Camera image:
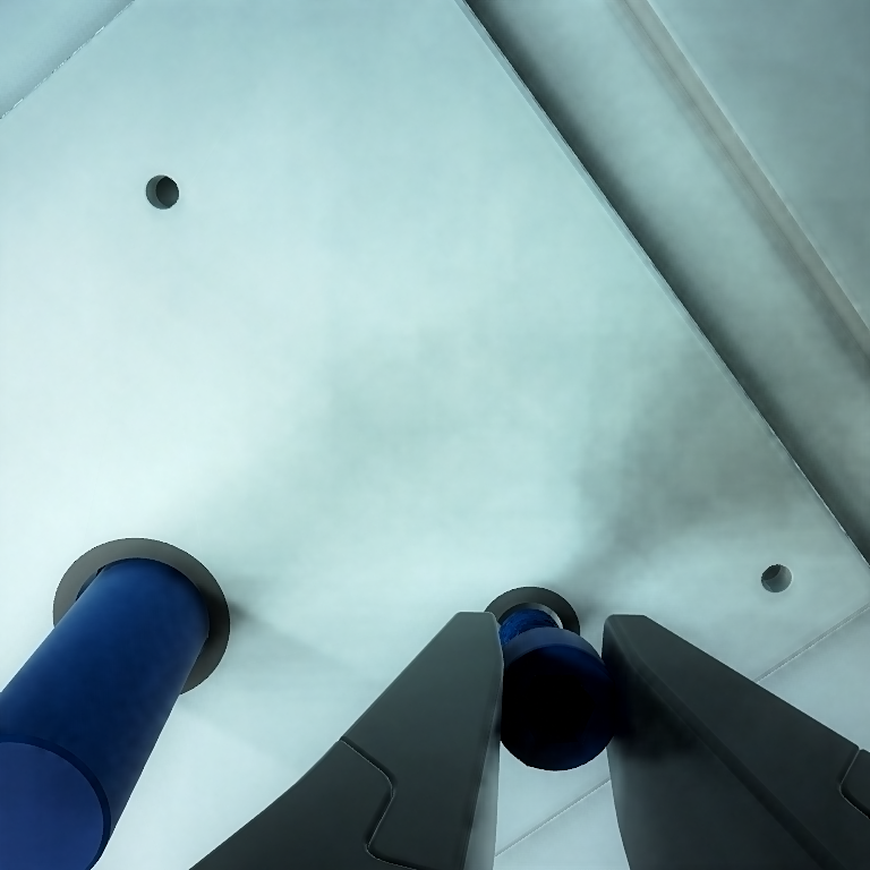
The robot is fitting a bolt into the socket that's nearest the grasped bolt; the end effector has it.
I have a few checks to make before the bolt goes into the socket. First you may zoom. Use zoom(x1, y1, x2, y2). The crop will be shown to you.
zoom(390, 550, 710, 870)
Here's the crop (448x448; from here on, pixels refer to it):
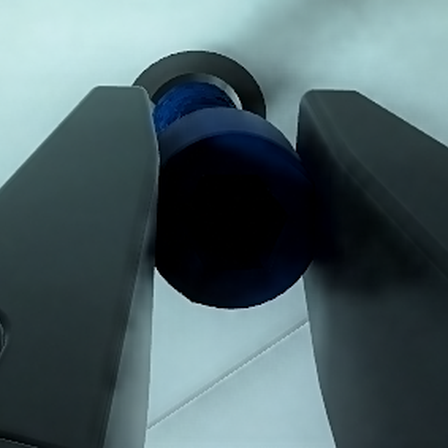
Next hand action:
Swing the bolt's back end 2 deg left and 12 deg away from the camera, pivoting on its leading end. Then push it straight in.
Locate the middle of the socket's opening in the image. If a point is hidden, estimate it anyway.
x=194, y=117
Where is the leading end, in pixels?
x=194, y=124
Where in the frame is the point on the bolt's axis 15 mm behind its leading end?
x=212, y=170
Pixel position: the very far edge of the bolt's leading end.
x=204, y=168
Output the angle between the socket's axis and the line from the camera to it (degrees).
26
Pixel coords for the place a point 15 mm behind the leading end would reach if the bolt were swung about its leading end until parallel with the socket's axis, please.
x=212, y=209
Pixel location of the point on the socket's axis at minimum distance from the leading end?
x=196, y=126
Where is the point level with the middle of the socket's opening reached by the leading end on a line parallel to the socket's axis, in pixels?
x=193, y=116
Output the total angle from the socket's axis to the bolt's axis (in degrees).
12
